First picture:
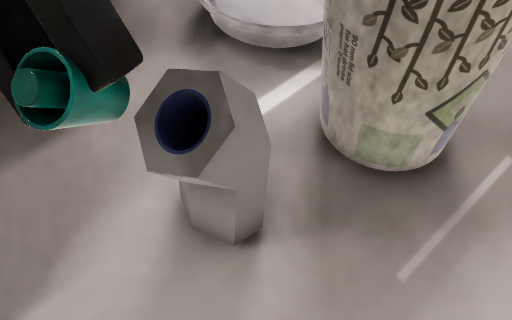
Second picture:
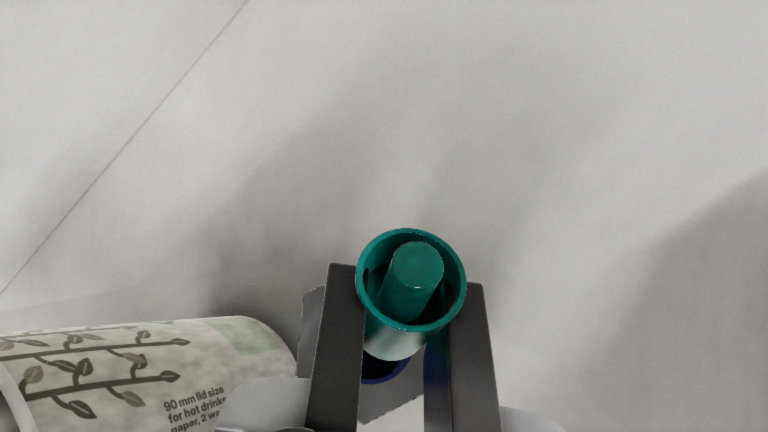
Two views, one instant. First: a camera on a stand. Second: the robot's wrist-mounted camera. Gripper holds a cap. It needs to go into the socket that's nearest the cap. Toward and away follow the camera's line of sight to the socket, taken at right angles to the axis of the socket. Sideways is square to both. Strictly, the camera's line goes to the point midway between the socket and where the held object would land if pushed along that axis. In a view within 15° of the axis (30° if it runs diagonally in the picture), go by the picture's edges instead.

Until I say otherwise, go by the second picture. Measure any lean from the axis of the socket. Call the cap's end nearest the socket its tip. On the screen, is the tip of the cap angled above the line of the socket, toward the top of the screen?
No
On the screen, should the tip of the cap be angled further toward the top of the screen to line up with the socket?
Yes
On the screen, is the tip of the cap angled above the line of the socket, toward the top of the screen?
No
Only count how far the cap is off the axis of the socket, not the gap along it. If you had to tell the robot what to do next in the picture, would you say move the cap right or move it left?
I'd say move it left.
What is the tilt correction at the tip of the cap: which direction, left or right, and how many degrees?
Right, 5°
